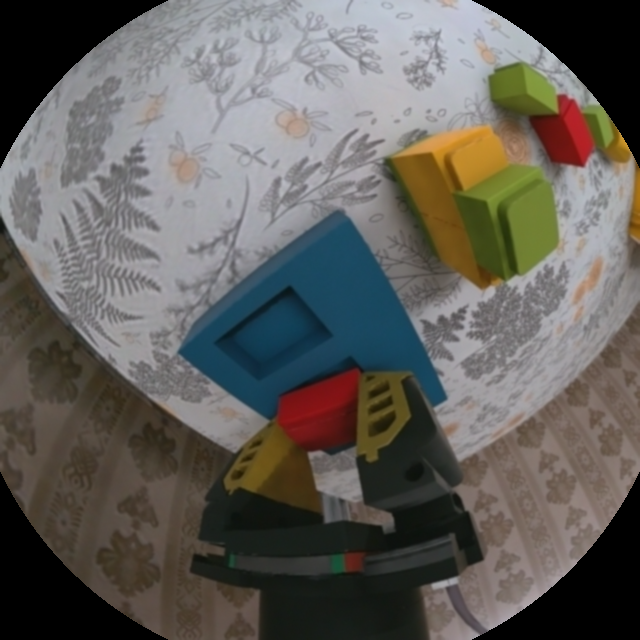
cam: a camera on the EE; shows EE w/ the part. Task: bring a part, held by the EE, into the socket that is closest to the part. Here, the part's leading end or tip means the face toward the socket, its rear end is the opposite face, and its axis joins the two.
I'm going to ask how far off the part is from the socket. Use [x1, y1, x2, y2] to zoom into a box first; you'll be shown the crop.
[220, 330, 390, 500]
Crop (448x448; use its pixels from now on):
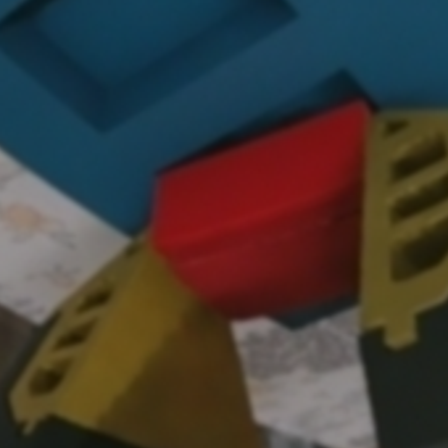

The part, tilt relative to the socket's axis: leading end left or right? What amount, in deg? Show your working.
Leading end at [288, 183]
20 mm back along its center line: [293, 258]
If it were straight, that would be at [300, 259]
The difference has a component of 7.0 px left
At about 5.03 px/mm, that's 7.0 / 5.03 = 1.4 mm
Its rear end leans asin(1.4 / 20) = 4° that way, so its leading end points right
Final answer: right, 4°

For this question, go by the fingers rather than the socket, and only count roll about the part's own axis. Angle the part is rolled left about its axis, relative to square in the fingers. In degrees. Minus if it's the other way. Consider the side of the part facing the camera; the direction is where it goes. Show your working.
Across its leading end, its midline runs from [195, 214] to [389, 146]
Square in the fingers, that would run from [204, 221] to [383, 137]
So it's rolled about 8° right
Final answer: -8

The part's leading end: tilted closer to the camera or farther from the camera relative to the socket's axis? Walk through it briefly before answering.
If it were straight, the part would be seen about 52° from end-on
It's seen about 50° from end-on
Its rear end leans 52 - 50 = 2° closer to the camera, so its leading end points farther from the camera
Final answer: farther

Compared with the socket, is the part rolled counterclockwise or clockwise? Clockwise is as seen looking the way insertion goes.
clockwise
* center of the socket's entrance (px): [287, 164]
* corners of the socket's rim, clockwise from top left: [152, 173], [344, 66], [416, 150], [242, 237]
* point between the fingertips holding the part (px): [280, 181]
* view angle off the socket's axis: 50°
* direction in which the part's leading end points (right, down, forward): [-0.02, -0.52, 0.85]
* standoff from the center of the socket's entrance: 5.4 mm
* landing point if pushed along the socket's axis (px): [285, 165]
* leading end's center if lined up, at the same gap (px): [290, 182]
